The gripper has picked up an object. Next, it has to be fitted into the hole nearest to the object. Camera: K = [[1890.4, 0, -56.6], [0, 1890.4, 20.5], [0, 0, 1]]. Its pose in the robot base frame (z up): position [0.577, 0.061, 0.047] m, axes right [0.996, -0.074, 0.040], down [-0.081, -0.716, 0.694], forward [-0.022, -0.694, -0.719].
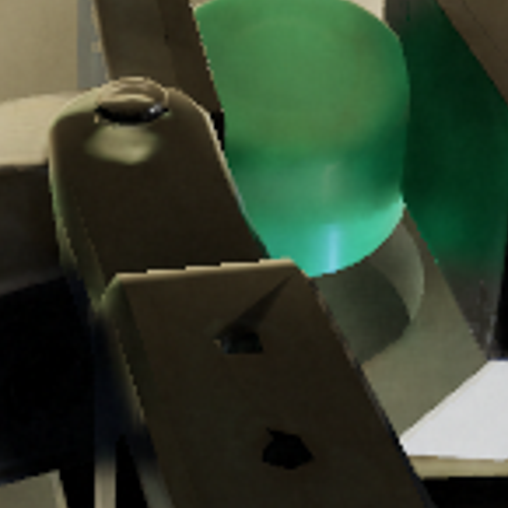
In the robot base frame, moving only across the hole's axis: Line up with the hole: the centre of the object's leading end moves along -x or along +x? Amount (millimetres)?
+x, 0.9 mm
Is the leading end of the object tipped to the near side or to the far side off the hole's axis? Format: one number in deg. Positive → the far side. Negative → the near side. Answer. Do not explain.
-0.9
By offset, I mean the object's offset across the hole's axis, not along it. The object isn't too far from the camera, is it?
Yes, it is.
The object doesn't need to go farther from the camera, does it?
No, it doesn't.
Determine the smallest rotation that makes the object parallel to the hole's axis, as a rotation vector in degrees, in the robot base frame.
[1, 0, 0]
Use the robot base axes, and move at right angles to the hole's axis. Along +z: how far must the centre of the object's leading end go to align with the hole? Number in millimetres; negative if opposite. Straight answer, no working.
4.6
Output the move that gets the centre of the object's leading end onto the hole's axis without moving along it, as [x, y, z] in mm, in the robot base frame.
[0.9, 0.0, 4.6]
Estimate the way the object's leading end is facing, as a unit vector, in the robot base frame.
[0.00, -1.00, 0.02]
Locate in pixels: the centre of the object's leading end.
[275, 182]
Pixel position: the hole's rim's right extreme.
[423, 281]
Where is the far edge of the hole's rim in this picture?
[296, 170]
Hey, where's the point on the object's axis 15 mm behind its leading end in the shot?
[283, 65]
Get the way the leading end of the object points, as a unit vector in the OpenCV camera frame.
[0.07, 0.73, 0.68]
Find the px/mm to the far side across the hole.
8.5
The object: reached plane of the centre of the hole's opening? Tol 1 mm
no
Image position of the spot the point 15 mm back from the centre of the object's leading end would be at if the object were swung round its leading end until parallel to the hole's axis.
[283, 67]
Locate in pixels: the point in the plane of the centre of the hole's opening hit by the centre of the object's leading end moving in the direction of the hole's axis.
[271, 230]
